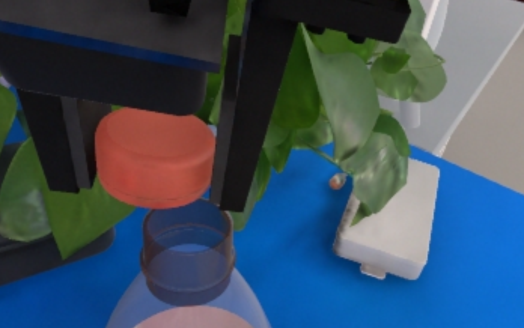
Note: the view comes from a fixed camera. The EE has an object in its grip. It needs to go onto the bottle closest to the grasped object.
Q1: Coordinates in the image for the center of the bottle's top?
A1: [189, 223]

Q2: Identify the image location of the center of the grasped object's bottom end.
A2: [156, 175]

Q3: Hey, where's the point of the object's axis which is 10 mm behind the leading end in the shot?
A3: [157, 145]

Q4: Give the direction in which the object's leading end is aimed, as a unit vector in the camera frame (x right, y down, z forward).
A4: [-0.26, 0.75, 0.61]

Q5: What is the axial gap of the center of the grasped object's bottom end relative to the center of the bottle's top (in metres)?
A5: 0.011

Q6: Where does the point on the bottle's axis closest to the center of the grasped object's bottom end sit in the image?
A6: [189, 194]

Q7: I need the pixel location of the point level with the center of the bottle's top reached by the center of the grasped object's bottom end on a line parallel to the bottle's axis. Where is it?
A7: [158, 205]

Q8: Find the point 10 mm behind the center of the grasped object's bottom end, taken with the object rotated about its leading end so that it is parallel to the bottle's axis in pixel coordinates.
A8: [155, 146]

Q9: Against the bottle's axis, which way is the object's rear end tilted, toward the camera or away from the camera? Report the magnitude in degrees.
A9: 2 deg away

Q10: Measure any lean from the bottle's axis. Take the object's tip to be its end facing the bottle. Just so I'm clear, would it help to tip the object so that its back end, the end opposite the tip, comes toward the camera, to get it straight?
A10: Yes

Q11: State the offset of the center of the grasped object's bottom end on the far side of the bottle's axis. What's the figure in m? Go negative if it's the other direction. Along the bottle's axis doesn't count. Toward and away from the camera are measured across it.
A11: 0.008

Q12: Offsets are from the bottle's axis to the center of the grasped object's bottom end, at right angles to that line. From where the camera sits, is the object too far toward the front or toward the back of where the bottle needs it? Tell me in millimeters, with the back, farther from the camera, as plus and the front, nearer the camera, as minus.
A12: +8 mm

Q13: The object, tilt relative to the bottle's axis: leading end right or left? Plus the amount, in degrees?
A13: 4 deg left

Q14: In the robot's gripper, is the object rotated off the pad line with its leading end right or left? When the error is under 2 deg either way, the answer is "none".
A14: none
